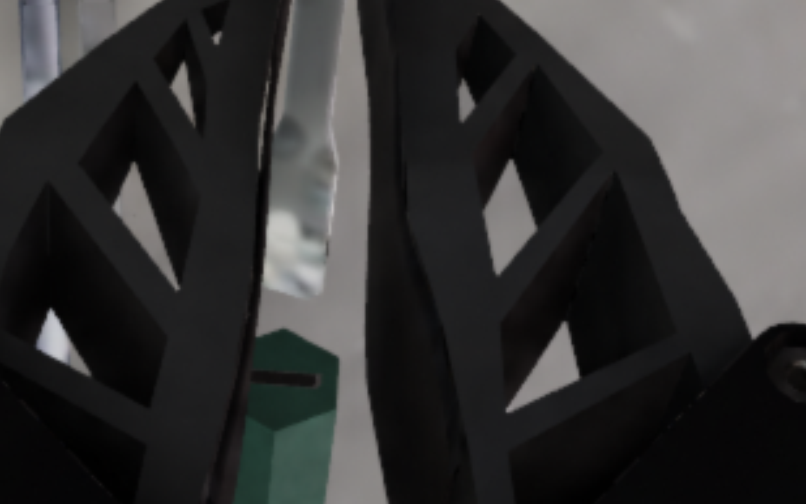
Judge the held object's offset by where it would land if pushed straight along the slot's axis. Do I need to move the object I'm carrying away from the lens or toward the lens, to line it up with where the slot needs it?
I need to move it away from the lens.

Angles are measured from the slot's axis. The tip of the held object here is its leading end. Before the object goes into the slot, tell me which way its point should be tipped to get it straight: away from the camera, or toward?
Away

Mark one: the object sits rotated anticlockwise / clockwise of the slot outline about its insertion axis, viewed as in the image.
clockwise

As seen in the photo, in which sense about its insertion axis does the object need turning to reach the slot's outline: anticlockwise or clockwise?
anticlockwise
